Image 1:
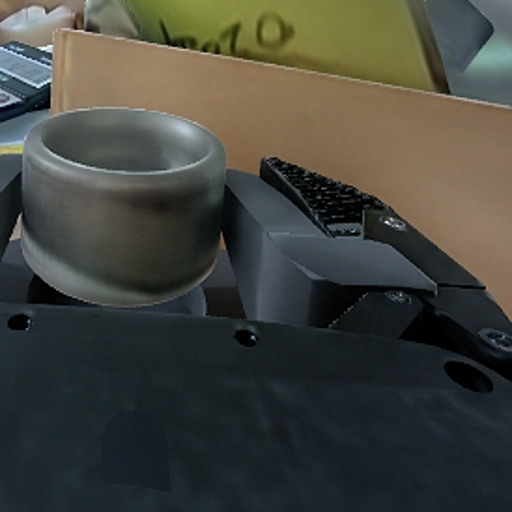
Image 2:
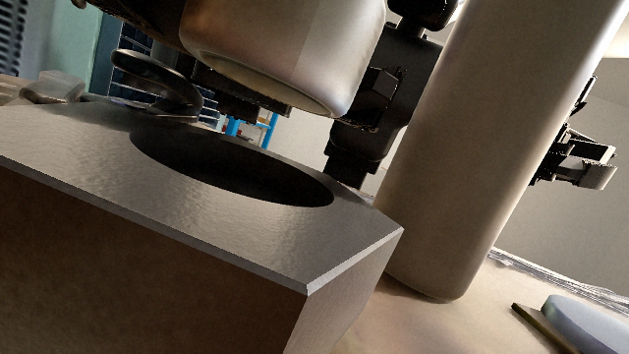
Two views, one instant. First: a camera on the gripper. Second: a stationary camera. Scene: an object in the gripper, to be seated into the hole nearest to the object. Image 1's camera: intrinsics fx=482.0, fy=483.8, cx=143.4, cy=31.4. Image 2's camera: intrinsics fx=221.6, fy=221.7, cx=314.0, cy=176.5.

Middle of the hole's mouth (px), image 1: (117, 292)
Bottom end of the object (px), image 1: (119, 244)
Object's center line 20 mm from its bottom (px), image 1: (123, 185)
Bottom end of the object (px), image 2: (268, 89)
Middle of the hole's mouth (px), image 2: (247, 162)
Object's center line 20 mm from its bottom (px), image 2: (286, 36)
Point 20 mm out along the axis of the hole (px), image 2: (267, 105)
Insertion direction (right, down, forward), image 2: [-0.37, 0.91, 0.17]
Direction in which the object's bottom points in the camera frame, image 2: [-0.37, 0.92, 0.15]
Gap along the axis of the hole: 26.3 mm
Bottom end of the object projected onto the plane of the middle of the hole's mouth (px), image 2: (246, 154)
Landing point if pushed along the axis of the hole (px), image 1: (114, 321)
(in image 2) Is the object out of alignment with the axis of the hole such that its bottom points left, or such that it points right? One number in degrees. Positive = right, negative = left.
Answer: 0
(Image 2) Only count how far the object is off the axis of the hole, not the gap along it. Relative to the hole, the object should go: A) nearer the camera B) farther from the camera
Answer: A
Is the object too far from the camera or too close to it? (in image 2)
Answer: Too far from the camera, by 14.7 mm.
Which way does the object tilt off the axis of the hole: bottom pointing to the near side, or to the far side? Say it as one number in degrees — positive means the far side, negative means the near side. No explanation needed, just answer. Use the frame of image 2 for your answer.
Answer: -1
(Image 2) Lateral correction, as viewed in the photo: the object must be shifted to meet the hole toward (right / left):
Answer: Right
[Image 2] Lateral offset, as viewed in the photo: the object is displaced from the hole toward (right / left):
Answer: Left
